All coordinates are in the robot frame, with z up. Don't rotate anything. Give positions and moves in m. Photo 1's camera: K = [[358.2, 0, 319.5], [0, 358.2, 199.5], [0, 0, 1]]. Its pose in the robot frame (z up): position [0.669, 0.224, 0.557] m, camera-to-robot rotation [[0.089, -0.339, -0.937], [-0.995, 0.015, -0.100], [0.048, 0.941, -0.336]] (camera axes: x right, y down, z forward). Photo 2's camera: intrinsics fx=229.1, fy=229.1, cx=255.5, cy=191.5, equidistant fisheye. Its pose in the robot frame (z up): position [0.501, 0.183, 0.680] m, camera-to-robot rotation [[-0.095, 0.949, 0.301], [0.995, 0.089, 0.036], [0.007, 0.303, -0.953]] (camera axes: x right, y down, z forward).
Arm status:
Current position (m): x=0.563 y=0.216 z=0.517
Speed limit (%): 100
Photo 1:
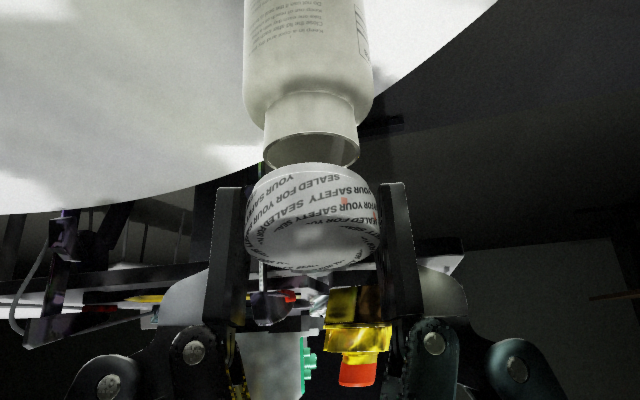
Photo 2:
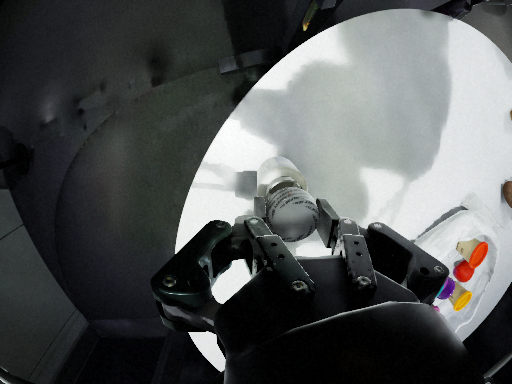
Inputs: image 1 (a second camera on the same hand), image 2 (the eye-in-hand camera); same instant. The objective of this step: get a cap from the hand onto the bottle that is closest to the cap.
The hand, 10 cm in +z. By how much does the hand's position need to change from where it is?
x=0.000 y=0.000 z=0.100
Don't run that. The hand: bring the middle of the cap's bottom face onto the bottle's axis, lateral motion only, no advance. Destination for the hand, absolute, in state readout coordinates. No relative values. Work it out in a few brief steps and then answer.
Now at x=0.563 y=0.216 z=0.517
Move by x=-0.002 y=-0.001 z=0.000
x: 0.563 - 0.002 = 0.561
y: 0.216 - 0.001 = 0.215
z: 0.517 + 0.000 = 0.517
Answer: x=0.561 y=0.215 z=0.517
